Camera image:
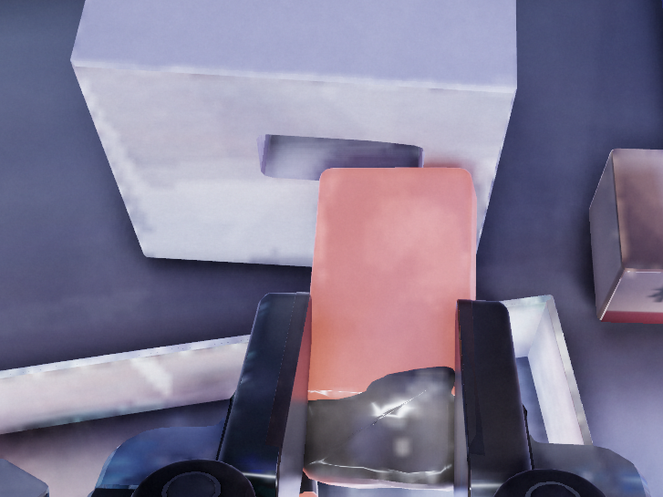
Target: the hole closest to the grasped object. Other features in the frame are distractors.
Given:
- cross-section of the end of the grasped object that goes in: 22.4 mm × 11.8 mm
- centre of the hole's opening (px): (341, 161)
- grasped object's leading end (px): (399, 177)
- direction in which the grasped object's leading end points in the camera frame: [0.04, -0.89, 0.45]
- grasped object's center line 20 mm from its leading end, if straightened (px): (392, 305)
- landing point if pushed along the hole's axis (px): (400, 171)

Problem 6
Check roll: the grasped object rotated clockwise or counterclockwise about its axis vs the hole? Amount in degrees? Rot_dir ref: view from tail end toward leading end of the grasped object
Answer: 10.5 degrees counterclockwise

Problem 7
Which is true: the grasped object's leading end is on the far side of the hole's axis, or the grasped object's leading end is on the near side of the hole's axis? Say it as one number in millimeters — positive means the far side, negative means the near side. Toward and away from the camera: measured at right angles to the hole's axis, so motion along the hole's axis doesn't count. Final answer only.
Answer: 1.9

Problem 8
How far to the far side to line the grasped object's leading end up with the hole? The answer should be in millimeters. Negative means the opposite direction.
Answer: -1.9

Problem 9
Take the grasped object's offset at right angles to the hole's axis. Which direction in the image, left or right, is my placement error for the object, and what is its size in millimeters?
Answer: Right, 8.8 mm

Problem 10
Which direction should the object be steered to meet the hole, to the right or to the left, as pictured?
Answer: It should be steered to the left.

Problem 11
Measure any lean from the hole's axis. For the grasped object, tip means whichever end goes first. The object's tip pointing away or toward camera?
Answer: toward

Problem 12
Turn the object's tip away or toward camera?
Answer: away
